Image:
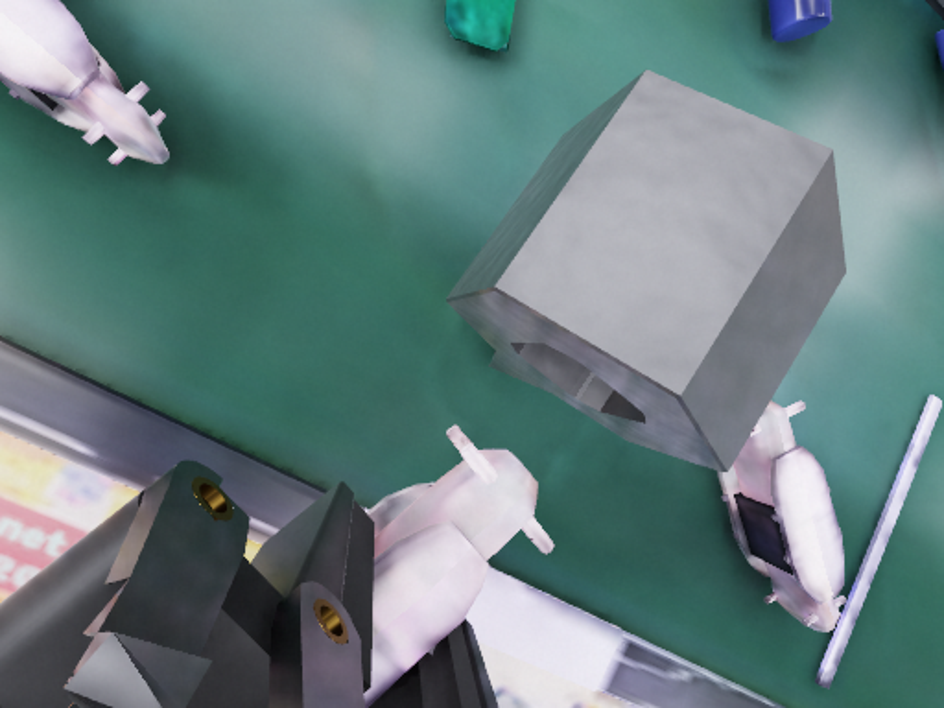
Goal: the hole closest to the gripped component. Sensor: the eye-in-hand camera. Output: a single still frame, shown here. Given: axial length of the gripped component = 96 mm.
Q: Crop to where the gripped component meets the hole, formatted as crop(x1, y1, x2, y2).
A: crop(340, 260, 780, 700)
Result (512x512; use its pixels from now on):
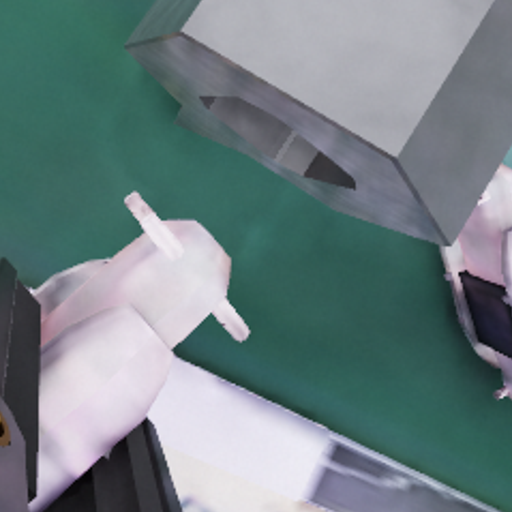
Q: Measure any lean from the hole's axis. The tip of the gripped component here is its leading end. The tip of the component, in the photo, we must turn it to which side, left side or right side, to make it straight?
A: left
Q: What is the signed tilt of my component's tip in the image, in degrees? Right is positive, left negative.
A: 15.9°
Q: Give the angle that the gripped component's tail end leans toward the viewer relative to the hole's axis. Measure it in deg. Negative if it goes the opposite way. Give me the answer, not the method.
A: 1.4
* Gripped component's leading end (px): (212, 239)
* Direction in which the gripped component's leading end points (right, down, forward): [0.77, -0.63, 0.11]
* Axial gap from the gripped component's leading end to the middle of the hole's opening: 23.9 mm
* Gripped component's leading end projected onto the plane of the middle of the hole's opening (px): (275, 142)
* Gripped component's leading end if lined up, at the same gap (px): (210, 237)
